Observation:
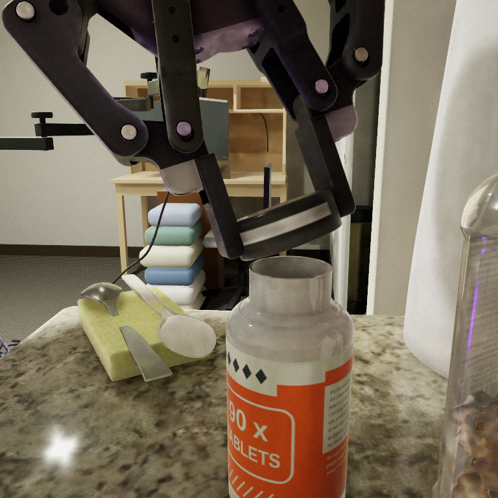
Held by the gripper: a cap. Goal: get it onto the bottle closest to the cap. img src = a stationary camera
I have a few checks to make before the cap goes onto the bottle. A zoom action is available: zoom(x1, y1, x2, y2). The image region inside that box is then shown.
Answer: zoom(210, 150, 360, 300)
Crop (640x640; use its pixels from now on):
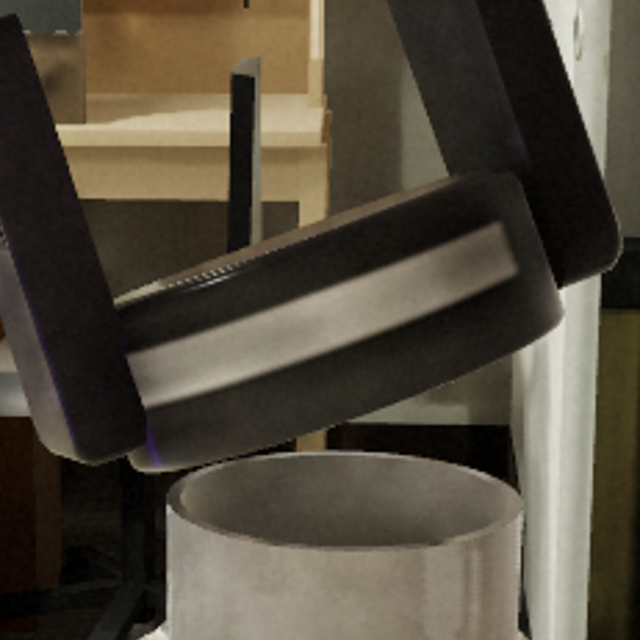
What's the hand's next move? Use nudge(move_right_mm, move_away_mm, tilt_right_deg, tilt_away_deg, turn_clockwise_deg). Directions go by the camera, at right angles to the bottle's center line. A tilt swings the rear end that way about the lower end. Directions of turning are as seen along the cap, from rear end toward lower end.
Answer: nudge(-0.2, 0.5, 21, -7, 0)
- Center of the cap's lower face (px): (347, 392)
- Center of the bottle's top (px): (343, 497)
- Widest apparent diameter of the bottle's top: 354 px
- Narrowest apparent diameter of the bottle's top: 99 px
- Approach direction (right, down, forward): [0.00, 0.97, 0.25]
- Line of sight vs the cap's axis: 84 deg
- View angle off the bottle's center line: 74 deg
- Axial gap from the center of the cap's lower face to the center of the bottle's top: 9.8 mm
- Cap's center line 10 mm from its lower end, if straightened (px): (349, 281)
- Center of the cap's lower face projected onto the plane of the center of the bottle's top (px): (345, 499)
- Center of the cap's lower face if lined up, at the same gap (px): (345, 391)
